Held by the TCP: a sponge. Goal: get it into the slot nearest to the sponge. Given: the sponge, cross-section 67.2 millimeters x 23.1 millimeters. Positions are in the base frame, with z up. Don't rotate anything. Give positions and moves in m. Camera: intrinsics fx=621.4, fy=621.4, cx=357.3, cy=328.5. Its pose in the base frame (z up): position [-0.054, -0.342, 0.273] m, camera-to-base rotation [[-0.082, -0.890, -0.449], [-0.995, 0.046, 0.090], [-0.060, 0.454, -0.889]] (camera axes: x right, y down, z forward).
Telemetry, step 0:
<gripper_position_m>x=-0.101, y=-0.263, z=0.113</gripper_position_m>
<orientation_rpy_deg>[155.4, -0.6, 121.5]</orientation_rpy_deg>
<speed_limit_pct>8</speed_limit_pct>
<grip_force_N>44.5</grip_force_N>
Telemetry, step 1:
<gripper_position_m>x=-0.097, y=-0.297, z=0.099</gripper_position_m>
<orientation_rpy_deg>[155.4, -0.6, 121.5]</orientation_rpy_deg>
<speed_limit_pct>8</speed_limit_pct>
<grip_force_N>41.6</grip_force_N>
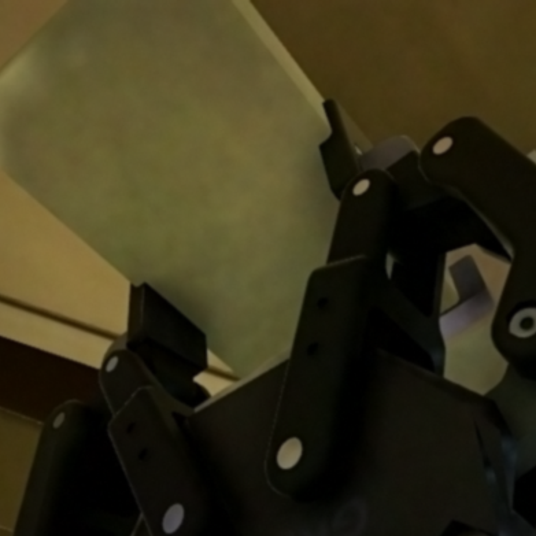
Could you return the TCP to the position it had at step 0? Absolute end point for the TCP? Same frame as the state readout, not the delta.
x=-0.101, y=-0.263, z=0.113
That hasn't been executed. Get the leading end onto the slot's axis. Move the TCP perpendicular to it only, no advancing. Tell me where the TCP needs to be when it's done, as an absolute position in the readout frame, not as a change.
x=-0.095, y=-0.301, z=0.099
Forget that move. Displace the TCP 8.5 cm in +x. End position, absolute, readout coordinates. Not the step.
x=-0.012, y=-0.297, z=0.099
